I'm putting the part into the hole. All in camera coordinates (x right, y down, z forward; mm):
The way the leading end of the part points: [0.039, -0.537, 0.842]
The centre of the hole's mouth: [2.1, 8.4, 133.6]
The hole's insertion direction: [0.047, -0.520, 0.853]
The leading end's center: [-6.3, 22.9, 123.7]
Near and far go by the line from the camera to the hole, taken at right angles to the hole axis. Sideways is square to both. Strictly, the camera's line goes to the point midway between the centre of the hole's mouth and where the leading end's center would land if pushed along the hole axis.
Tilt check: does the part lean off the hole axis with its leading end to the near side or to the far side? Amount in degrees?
Near side, 1 degree

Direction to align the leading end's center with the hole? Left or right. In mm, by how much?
Right, 7 mm

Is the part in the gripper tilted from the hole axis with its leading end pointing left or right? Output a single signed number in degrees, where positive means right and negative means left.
-1

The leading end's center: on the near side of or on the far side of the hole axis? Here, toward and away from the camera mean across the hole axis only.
Far side
